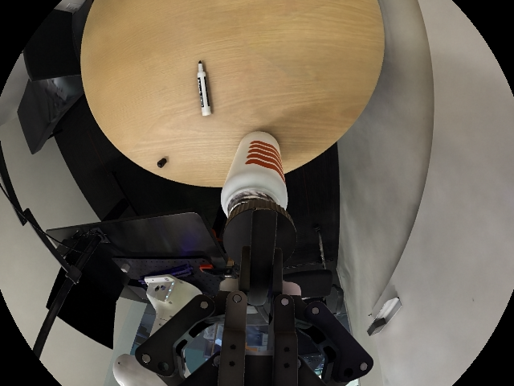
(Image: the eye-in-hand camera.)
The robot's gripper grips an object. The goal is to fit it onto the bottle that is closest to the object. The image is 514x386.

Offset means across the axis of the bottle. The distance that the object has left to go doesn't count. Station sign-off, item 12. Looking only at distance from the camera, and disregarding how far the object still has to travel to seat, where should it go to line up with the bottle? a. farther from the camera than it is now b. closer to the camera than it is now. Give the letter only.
a
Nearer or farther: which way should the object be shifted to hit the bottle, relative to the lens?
Farther
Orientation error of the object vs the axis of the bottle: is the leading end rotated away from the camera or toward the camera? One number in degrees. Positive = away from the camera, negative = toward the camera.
17
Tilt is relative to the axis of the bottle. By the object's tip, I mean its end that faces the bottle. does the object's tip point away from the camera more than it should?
yes
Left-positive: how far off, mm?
-9 mm
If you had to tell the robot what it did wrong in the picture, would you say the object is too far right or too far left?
I'd say it's too far right.
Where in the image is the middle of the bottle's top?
(252, 220)
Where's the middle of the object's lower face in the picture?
(259, 231)
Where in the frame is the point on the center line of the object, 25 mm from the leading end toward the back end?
(259, 245)
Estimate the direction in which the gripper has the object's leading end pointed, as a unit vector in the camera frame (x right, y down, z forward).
[0.01, -0.28, 0.96]
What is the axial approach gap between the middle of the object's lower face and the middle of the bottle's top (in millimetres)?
32 mm
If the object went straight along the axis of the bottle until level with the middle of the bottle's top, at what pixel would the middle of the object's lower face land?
(260, 211)
